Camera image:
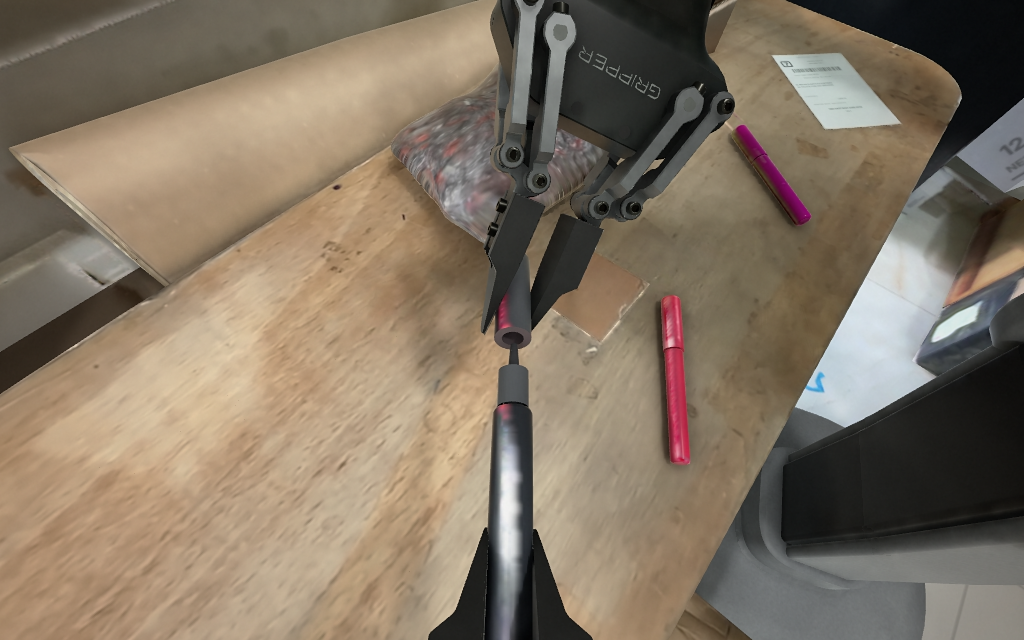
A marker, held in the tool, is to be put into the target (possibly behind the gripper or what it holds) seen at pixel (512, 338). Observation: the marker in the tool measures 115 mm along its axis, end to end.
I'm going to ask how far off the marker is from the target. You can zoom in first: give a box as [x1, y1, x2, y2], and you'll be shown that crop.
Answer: [450, 290, 570, 410]
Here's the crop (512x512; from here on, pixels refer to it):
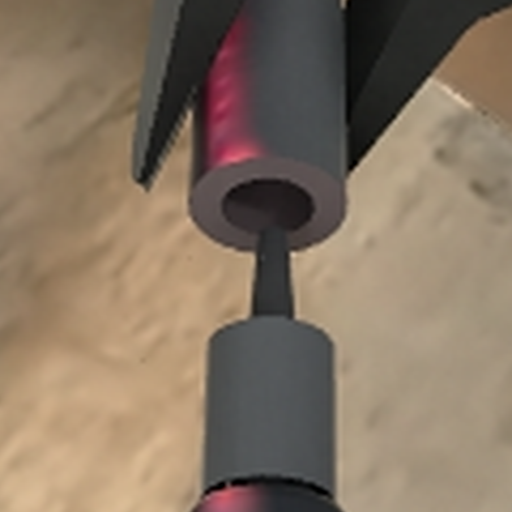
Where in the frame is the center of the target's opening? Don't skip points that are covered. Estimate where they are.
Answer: (268, 207)
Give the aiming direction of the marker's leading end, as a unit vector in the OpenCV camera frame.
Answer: [0.02, -0.81, 0.58]
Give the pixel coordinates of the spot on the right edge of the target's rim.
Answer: (315, 207)
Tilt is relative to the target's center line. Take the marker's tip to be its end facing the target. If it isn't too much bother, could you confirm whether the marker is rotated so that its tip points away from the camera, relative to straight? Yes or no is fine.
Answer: No
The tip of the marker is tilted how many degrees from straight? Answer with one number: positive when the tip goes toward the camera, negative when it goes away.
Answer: +5°
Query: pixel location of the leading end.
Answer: (273, 232)
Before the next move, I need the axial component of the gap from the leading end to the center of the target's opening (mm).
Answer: 3.1
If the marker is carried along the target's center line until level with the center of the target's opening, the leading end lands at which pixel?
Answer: (273, 206)
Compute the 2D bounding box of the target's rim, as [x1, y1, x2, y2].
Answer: [221, 178, 315, 235]
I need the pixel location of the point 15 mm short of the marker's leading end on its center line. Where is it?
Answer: (270, 374)
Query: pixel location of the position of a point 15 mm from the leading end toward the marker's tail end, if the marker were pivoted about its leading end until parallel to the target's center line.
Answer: (272, 367)
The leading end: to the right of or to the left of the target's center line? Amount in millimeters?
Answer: 0.5 mm right
